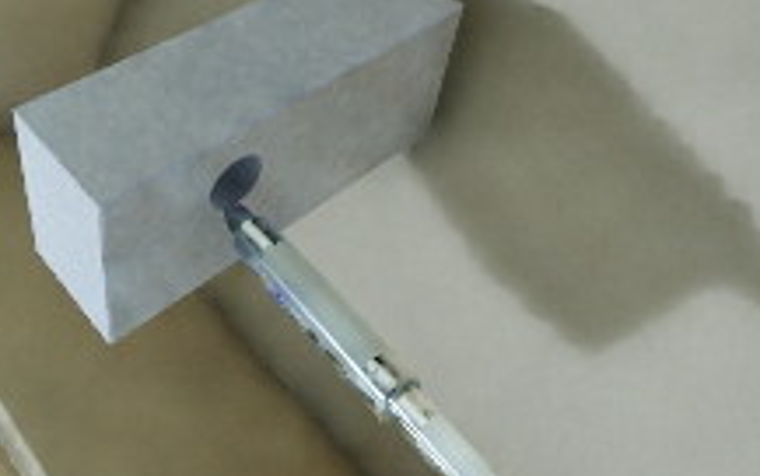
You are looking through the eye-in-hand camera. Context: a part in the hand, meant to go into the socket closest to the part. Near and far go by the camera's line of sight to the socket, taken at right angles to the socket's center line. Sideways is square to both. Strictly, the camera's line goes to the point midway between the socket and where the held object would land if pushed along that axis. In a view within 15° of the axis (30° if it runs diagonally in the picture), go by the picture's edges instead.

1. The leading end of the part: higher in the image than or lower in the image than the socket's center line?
lower
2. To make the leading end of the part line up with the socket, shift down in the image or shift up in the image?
up
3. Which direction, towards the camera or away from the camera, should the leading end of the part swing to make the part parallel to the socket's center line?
towards
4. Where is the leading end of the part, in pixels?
(224, 203)
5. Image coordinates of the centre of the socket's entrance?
(236, 182)
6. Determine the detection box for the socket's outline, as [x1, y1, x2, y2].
[209, 155, 261, 209]
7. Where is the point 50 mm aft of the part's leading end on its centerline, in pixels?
(371, 367)
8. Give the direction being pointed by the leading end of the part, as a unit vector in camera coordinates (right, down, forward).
[-0.55, -0.43, 0.72]
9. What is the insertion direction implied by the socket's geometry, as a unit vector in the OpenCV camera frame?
[-0.66, -0.52, 0.55]
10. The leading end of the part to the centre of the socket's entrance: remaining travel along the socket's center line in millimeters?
2.6 mm
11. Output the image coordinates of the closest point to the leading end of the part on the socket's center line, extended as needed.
(244, 190)
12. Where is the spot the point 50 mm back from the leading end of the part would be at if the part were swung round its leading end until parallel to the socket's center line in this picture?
(396, 373)
